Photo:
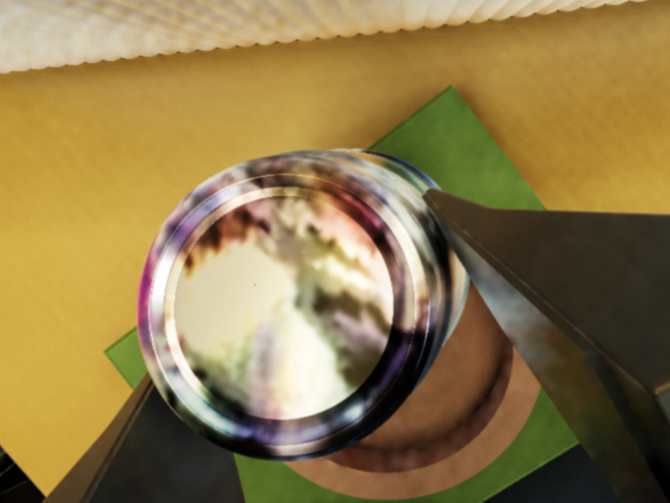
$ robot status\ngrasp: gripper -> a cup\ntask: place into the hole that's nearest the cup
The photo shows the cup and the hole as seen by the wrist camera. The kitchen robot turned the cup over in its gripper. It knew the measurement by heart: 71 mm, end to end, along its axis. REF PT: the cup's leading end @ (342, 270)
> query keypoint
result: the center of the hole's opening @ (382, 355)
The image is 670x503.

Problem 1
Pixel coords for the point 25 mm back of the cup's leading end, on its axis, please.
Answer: (325, 279)

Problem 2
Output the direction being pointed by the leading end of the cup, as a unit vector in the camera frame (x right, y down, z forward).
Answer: [0.21, 0.02, 0.98]

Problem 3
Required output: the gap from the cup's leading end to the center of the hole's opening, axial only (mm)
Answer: 8.7 mm

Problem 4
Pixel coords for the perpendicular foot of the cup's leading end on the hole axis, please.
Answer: (381, 366)

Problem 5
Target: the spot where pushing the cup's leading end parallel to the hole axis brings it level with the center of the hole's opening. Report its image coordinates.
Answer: (345, 264)

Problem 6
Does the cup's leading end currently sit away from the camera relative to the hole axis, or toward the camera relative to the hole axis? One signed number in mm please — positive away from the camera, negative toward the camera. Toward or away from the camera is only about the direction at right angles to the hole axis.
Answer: -23.4

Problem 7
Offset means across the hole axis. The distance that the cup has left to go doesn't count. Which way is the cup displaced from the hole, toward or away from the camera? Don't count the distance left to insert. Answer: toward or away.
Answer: toward

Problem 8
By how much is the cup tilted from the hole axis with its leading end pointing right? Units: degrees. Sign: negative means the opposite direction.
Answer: 5

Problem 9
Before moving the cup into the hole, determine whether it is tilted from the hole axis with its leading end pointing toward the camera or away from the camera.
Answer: away

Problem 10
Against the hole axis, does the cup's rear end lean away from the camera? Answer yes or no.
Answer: no
